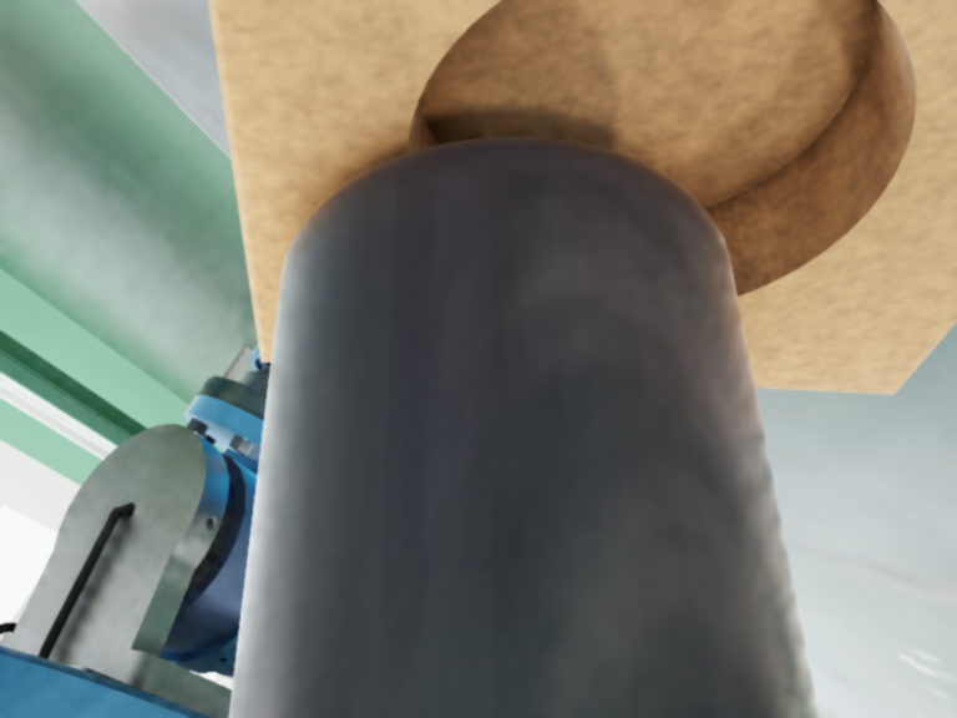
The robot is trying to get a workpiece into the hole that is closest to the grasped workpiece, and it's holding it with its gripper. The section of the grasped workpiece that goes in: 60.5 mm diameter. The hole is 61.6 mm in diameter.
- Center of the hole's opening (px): (653, 167)
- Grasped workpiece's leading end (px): (504, 275)
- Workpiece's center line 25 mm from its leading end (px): (510, 439)
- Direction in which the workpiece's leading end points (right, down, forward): [-0.02, -0.87, 0.50]
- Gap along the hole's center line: 2.7 mm
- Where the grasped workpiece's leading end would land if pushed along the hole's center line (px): (503, 261)
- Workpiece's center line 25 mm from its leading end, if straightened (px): (509, 431)

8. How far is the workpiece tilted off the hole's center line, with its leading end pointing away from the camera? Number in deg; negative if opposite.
-5

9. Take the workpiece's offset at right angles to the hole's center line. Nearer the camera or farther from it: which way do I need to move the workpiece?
Nearer the camera.

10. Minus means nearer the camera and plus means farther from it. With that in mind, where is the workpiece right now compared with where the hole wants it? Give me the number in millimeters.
+15.0 mm
